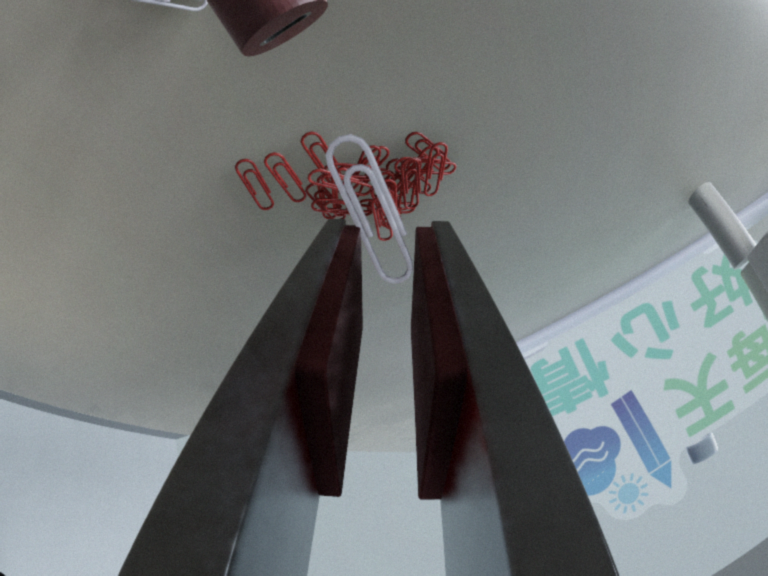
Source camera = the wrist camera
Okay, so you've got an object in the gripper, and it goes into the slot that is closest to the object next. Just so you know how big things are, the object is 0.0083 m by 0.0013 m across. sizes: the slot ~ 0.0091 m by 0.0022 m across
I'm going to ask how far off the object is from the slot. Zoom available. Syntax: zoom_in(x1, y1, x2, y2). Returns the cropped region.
zoom_in(140, 0, 530, 390)
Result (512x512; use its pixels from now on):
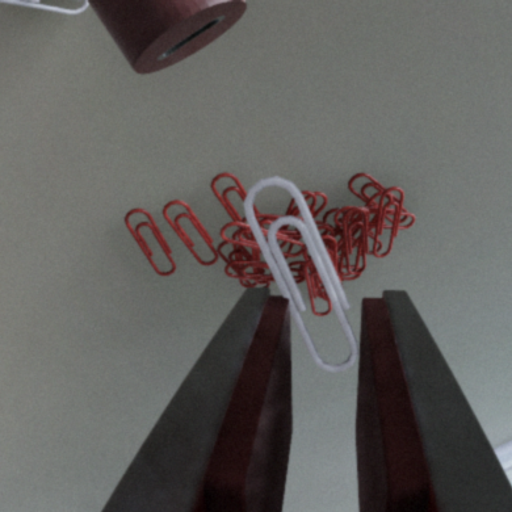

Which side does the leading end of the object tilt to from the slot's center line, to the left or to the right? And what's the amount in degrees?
7° right

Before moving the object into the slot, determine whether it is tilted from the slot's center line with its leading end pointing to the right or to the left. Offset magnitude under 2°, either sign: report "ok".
right

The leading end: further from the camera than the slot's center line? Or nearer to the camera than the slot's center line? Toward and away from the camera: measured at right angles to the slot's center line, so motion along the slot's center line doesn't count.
nearer

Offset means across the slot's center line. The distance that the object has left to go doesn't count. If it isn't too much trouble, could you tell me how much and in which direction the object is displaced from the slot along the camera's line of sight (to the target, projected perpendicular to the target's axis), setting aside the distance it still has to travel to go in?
3.1 mm toward the camera

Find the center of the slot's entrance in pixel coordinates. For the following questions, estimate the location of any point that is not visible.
(190,37)

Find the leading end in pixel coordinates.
(261,178)

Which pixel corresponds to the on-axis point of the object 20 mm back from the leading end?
(320,309)

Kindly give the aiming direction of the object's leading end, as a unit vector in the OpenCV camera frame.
[-0.39, -0.82, -0.42]

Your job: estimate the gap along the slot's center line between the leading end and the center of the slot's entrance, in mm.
22.5

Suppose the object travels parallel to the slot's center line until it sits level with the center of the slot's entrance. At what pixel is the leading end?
(172,41)
